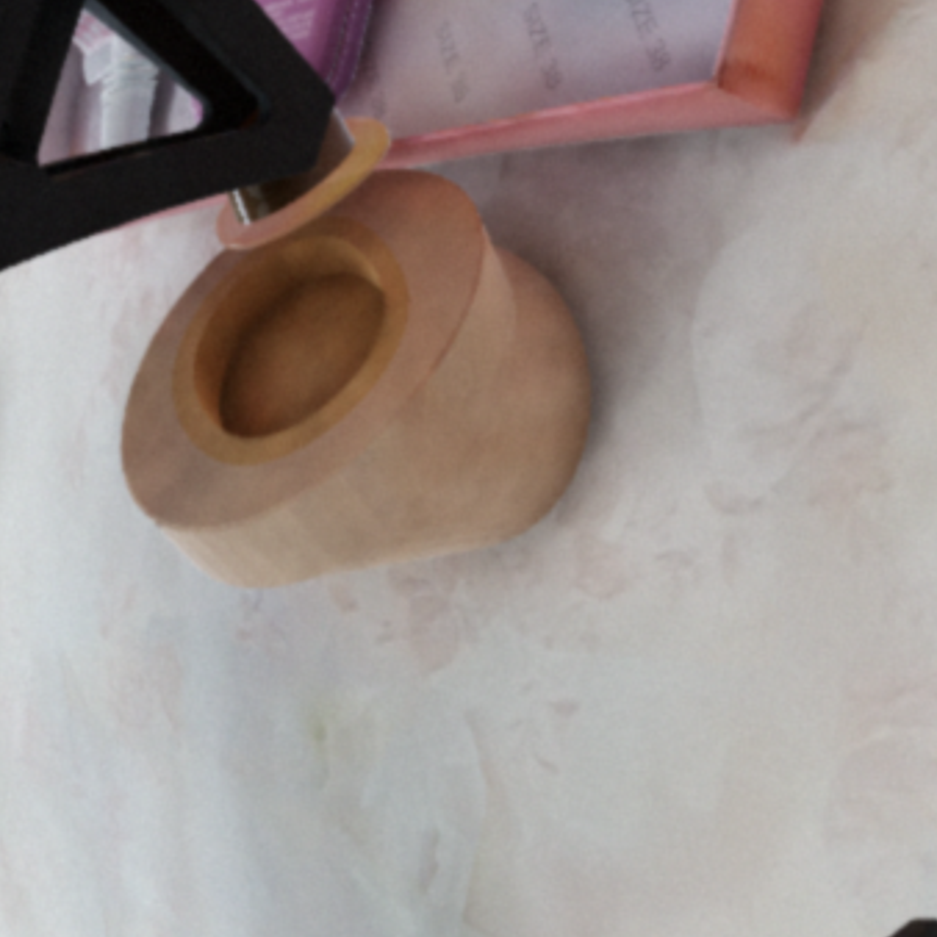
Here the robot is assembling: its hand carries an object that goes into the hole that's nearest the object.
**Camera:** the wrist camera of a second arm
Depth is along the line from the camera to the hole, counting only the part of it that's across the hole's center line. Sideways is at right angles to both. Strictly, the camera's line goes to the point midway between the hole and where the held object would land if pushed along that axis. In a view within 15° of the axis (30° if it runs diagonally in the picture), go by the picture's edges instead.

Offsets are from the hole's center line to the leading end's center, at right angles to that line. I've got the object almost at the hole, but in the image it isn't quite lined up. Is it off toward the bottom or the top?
top
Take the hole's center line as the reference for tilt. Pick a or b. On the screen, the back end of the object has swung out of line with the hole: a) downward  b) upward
b
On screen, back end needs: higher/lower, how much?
Lower, 3°
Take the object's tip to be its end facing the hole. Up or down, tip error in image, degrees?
Down 3°
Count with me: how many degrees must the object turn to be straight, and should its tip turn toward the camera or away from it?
13 degrees, away from the camera.
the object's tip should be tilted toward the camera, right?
no
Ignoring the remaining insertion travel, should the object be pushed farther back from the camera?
No.
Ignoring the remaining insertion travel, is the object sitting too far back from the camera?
Yes.
